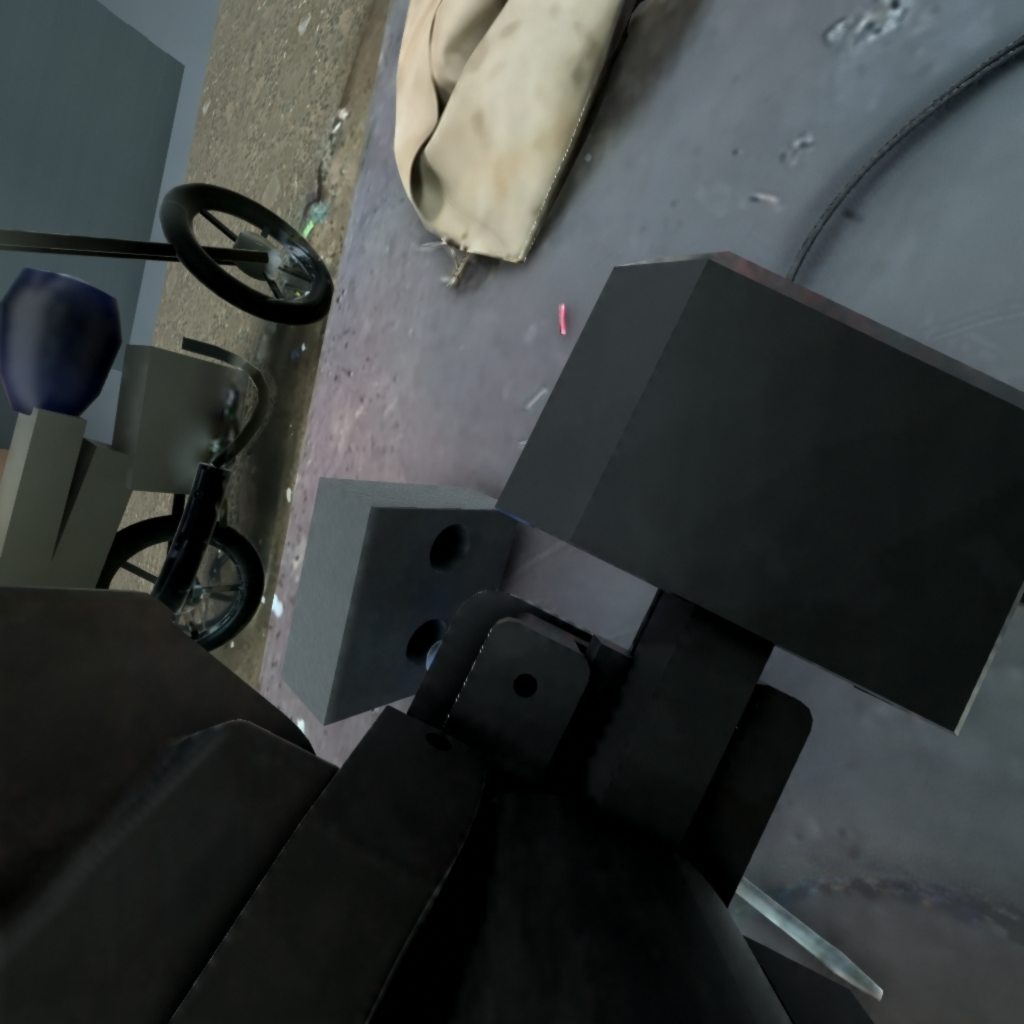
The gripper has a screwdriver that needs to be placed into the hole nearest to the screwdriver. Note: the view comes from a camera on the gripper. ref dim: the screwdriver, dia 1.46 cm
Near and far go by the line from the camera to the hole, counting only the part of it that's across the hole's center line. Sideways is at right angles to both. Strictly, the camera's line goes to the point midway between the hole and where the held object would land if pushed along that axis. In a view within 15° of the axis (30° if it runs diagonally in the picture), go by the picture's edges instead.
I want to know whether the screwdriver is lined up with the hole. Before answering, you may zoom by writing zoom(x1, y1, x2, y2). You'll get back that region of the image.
zoom(370, 590, 470, 690)
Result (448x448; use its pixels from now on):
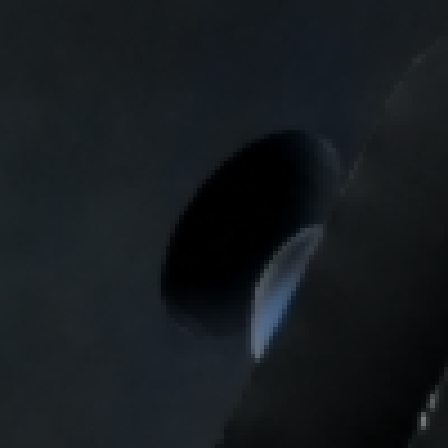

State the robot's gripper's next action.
Swing the screwdriver's back end 5° toward the viewer, pivoting on its leading end. Then slide it straight in.

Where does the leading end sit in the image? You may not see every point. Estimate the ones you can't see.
(292, 271)

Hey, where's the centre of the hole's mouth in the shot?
(255, 234)

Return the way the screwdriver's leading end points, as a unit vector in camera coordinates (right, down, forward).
[-0.75, -0.39, 0.53]

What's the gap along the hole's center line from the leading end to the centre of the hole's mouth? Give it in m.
0.0052 m

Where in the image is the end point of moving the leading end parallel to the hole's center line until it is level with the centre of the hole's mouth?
(251, 239)

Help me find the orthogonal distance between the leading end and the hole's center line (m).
0.0005
